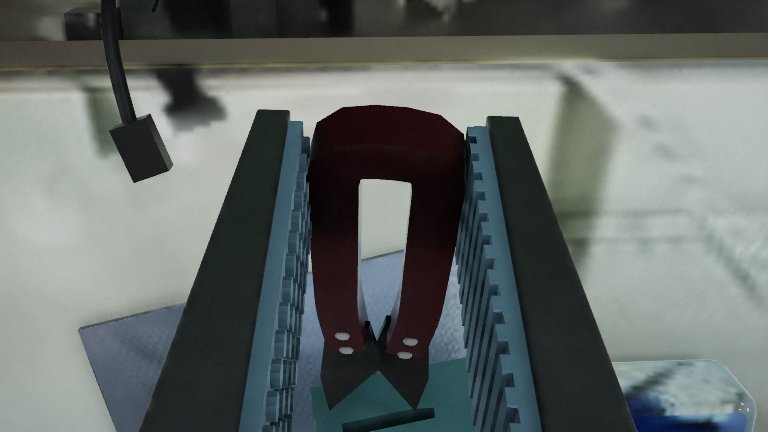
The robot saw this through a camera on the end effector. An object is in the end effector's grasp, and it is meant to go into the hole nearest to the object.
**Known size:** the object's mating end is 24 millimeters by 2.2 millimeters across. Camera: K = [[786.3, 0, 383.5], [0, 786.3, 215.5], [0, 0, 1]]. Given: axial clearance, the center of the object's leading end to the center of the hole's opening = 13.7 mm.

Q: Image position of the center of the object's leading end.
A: (372, 408)
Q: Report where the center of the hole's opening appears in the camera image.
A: (388, 420)
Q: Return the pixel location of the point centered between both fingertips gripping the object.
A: (385, 189)
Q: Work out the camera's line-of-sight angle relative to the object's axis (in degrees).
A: 20.4
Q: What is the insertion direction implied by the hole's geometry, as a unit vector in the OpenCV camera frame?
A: [0.04, 0.59, 0.80]
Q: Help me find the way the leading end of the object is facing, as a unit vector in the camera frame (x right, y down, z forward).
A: [-0.03, 0.56, 0.83]
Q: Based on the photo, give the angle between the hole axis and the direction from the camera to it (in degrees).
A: 22.0
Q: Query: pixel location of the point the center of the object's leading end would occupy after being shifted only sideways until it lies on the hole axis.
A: (386, 400)
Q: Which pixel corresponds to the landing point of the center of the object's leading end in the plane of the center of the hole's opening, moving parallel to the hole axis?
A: (375, 428)
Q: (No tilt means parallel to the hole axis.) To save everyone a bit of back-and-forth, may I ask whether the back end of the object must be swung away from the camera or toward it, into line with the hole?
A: Away
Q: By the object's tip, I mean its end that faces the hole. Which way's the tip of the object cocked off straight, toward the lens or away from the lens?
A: Away
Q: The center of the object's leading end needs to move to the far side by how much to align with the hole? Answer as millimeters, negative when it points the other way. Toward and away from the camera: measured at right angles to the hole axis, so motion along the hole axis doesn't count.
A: 1.7
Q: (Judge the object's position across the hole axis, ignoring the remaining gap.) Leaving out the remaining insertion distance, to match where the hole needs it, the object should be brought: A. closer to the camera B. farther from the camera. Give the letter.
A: B
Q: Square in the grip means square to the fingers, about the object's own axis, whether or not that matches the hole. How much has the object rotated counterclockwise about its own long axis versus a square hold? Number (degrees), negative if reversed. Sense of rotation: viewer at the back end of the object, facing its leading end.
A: 1.2
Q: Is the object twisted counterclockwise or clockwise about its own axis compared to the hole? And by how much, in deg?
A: 10.4° clockwise
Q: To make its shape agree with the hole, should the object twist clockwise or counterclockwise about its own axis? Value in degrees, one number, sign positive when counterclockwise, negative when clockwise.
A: 10.4
